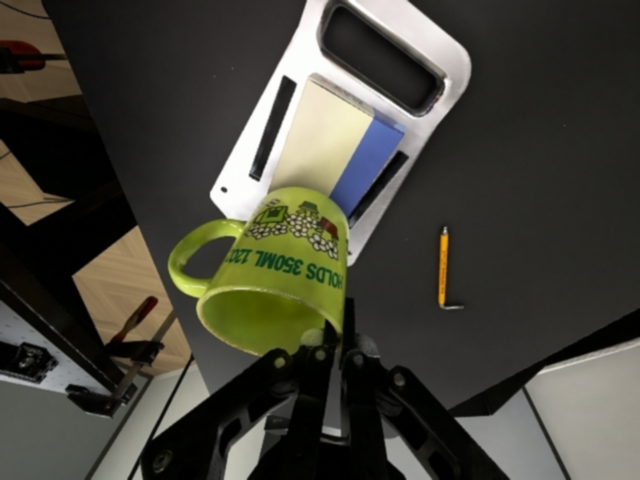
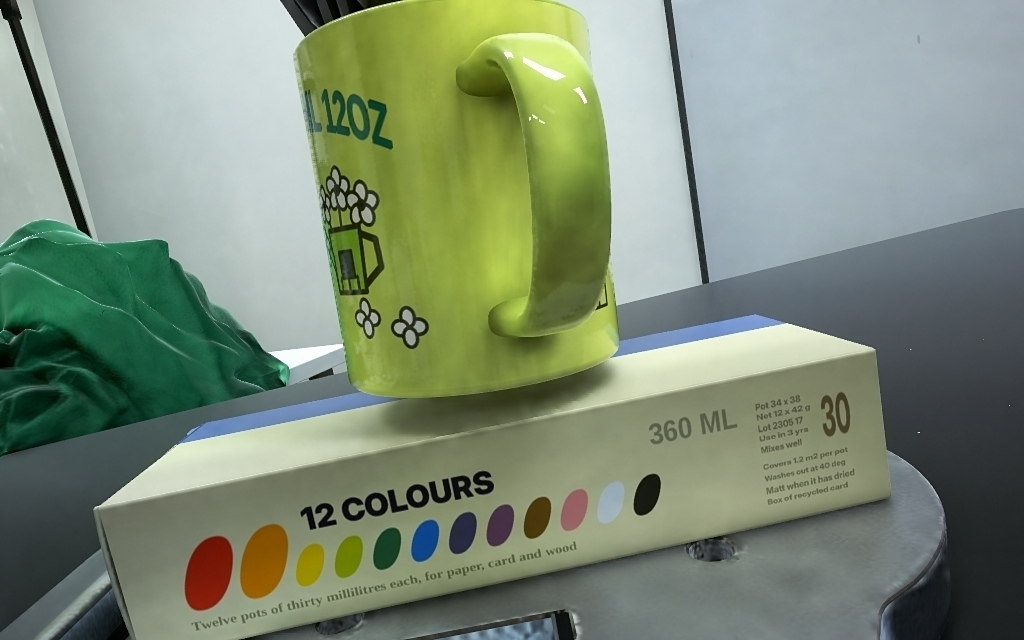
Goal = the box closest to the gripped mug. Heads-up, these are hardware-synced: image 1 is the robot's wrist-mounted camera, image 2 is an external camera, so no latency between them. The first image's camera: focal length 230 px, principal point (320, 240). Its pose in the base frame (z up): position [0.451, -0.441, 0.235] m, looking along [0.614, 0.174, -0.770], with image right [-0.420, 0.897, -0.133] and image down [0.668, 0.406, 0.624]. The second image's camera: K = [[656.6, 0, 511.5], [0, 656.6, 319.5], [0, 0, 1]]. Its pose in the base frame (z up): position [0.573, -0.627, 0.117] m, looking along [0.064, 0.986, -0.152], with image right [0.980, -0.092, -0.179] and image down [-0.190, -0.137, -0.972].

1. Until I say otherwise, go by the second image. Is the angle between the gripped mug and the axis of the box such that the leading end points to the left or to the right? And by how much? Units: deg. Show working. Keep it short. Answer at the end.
Leading end at (486, 363)
50 mm back along its center line: (464, 203)
If it were straight, that would be at (455, 204)
The difference has a component of 8.6 px to the right
At about 3.29 px/mm, that's 8.6 / 3.29 = 2.6 mm
Its tail end leans asin(2.6 / 50) = 3° that way, so its leading end points to the left
Answer: 3° left
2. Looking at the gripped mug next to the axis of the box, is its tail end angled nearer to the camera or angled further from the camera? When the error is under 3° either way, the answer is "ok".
ok
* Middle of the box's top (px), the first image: (300, 221)
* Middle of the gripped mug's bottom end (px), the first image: (301, 228)
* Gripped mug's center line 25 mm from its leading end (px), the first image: (295, 247)
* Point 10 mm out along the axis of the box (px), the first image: (297, 227)
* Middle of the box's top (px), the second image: (489, 391)
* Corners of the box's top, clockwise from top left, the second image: (85, 510), (197, 423), (755, 313), (879, 347)
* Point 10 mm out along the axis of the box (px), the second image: (483, 360)
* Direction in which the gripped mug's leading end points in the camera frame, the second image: [0.13, 0.98, 0.13]
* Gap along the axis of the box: 8.3 mm
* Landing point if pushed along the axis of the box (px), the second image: (490, 388)
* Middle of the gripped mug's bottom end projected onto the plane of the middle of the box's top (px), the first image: (303, 223)
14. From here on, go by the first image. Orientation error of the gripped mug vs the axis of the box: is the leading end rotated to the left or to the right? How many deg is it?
1° left
